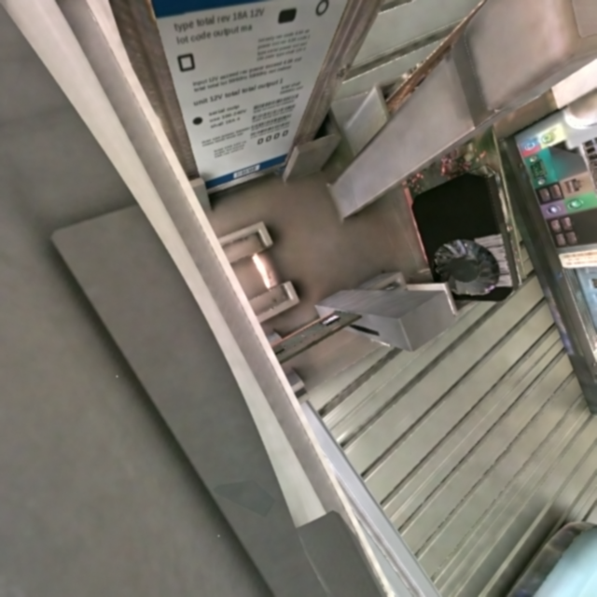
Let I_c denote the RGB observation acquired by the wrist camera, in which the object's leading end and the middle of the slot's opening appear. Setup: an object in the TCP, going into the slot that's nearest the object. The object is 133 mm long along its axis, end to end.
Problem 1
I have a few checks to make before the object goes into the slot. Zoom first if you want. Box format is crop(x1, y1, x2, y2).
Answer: crop(260, 250, 420, 410)
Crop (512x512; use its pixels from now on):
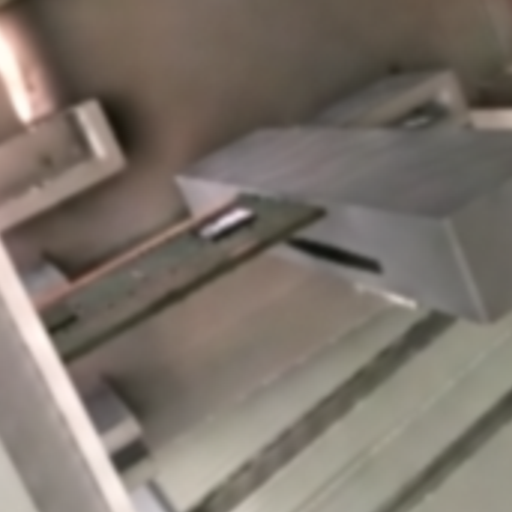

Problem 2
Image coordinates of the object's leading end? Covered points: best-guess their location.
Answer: [280, 201]

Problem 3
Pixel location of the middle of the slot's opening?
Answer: [326, 252]

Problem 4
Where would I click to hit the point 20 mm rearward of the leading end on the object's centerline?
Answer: [188, 252]

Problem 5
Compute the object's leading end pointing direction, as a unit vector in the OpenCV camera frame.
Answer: [0.87, -0.44, 0.24]

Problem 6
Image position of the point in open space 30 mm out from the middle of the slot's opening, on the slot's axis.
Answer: [184, 336]

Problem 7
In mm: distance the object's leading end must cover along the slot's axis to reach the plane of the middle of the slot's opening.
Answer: 1.5 mm

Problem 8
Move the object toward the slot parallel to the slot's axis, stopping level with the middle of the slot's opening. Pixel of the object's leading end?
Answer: [286, 197]

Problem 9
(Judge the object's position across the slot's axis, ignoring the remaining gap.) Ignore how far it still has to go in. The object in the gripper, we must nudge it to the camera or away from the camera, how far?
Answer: To the camera, 1.9 mm.

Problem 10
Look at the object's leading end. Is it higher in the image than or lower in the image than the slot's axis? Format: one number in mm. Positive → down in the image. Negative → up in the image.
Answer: -12.0

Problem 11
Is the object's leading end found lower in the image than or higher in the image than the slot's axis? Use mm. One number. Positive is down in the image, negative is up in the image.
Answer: -12.0

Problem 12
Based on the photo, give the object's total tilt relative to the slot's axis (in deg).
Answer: 0
